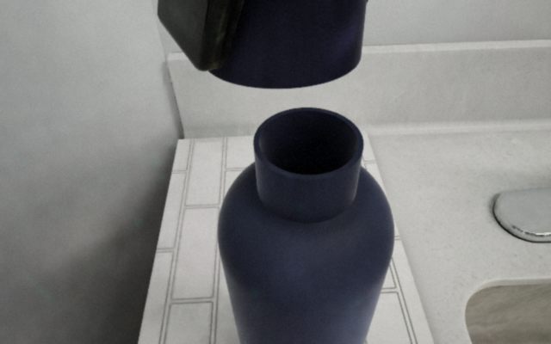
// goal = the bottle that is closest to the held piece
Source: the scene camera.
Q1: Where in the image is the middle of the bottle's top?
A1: (308, 139)
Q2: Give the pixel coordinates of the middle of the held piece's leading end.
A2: (281, 57)
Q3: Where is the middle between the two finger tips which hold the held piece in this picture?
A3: (262, 28)
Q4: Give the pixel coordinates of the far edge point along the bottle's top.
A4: (307, 107)
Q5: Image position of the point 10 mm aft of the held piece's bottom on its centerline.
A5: (280, 19)
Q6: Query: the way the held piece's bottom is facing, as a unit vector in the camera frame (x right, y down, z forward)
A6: [0.03, 0.81, 0.59]
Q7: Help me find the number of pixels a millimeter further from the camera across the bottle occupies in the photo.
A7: 2.0
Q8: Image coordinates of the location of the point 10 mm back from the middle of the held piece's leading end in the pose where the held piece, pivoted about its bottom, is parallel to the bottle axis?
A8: (280, 21)
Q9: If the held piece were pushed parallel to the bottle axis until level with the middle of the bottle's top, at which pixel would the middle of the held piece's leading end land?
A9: (283, 145)
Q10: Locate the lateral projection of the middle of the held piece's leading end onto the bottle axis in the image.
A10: (311, 51)
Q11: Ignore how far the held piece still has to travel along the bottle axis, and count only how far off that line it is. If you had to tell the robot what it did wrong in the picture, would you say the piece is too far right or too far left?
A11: I'd say it's too far left.
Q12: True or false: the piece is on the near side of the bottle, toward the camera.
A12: True
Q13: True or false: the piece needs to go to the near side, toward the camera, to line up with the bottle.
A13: False
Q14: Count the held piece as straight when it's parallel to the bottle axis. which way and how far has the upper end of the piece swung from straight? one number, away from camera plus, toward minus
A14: +9°
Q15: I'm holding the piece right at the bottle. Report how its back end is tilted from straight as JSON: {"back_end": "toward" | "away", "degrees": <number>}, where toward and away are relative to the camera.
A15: {"back_end": "away", "degrees": 9}
